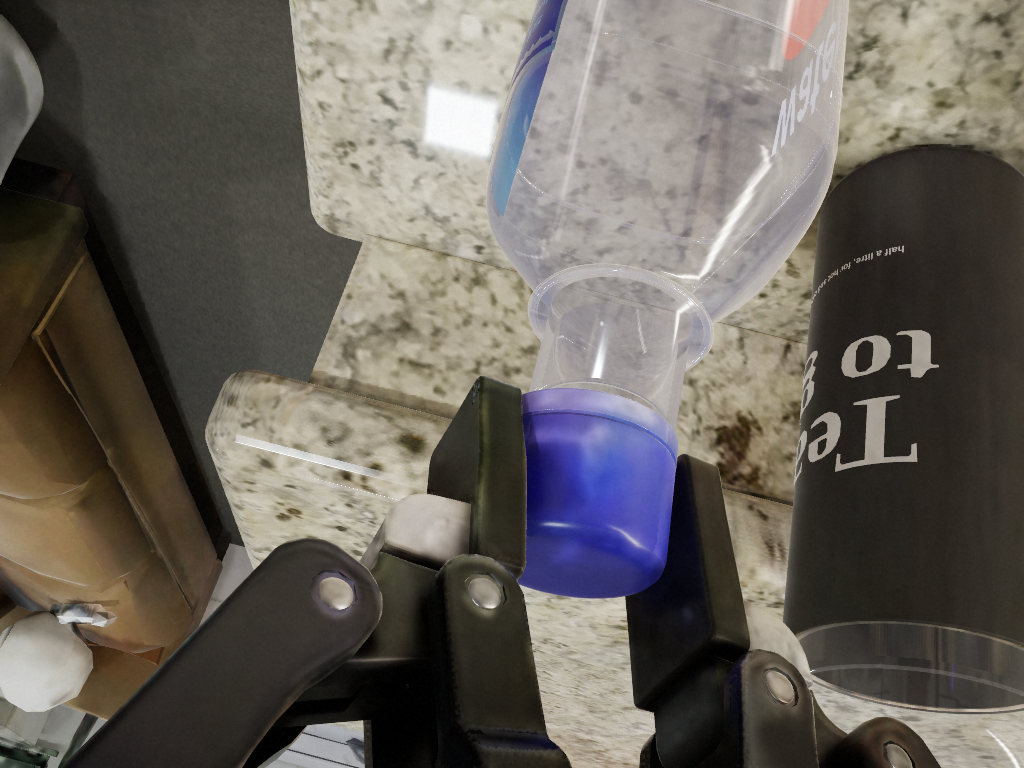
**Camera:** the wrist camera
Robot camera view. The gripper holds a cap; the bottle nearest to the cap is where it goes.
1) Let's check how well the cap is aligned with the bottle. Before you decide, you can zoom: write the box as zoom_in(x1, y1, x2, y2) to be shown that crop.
zoom_in(390, 250, 720, 580)
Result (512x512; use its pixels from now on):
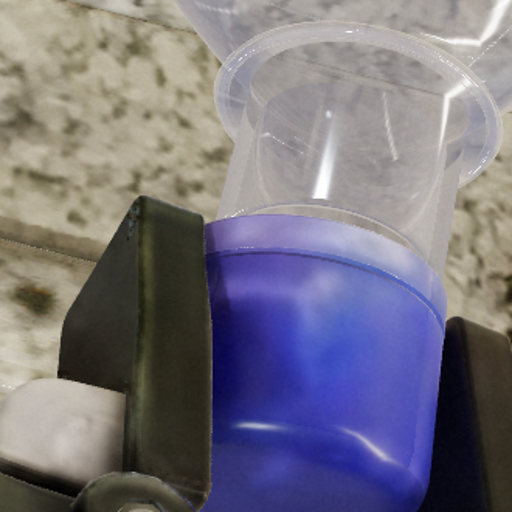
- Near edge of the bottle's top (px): (339,201)
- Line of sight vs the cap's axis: 62°
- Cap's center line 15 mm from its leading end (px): (284,417)
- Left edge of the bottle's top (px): (210,237)

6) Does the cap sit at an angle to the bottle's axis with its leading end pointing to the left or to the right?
Left

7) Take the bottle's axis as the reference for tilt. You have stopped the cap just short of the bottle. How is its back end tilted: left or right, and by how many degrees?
Right, 4°
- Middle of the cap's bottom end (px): (302,288)
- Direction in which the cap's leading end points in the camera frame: [0.16, -0.85, 0.51]
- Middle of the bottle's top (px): (325,261)
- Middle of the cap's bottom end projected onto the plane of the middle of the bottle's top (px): (308,257)

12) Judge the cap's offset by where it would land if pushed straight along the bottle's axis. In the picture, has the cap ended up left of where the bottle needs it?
Yes

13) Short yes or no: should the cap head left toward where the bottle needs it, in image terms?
No

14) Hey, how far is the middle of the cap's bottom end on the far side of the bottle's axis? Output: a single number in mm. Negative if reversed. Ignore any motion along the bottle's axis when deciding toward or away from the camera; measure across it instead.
0
